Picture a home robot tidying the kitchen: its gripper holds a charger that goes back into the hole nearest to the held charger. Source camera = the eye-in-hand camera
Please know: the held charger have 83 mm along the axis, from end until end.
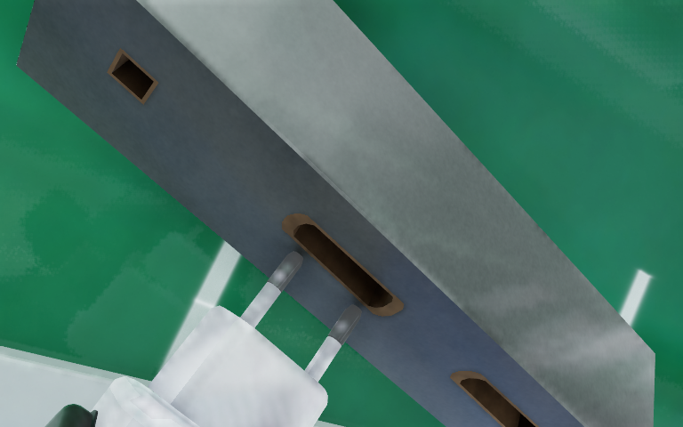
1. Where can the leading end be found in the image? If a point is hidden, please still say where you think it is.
[328, 280]
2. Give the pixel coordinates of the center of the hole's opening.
[343, 267]
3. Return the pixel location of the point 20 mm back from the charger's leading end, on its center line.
[274, 357]
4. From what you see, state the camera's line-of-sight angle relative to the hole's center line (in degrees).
57
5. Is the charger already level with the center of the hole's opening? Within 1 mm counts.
Yes
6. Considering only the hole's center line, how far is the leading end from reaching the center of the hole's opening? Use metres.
0.0006 m
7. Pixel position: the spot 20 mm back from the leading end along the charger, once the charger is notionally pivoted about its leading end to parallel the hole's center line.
[287, 358]
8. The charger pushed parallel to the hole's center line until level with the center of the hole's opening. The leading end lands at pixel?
[330, 278]
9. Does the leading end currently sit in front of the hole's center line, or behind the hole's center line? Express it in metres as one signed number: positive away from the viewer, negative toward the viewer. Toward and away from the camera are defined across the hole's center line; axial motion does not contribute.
0.0067
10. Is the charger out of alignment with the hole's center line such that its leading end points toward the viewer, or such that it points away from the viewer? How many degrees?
14° toward
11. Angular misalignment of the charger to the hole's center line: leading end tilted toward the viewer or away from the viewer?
Toward
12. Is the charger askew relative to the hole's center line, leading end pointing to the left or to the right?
Right
